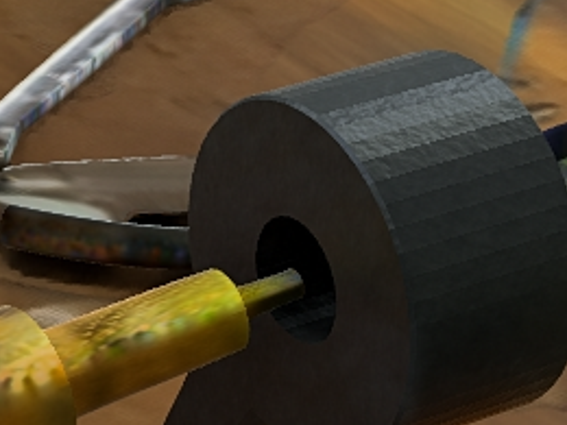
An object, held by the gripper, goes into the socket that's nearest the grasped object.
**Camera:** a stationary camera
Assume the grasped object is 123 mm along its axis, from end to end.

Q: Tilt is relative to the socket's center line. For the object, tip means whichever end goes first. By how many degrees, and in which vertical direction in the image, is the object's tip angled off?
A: 3° up
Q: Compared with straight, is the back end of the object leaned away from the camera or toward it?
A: Away from the camera
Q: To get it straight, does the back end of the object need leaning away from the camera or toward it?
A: Toward the camera
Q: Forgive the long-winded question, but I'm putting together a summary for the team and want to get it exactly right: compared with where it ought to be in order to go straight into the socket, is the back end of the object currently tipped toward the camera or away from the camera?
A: Away
